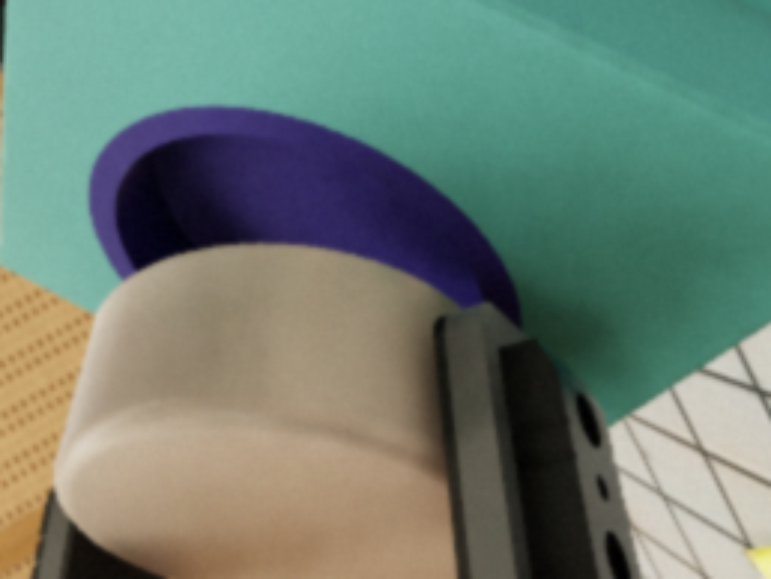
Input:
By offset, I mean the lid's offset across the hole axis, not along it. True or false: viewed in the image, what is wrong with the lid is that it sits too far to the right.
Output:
True

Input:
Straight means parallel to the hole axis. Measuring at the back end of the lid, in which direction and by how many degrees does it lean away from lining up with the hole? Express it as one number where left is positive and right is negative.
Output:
-15°

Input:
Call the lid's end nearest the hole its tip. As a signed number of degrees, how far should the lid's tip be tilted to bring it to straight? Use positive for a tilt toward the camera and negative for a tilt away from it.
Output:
+4°

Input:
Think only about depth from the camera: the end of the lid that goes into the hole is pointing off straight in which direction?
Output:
Away from the camera

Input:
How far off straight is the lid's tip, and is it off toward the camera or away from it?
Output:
4°, away from the camera
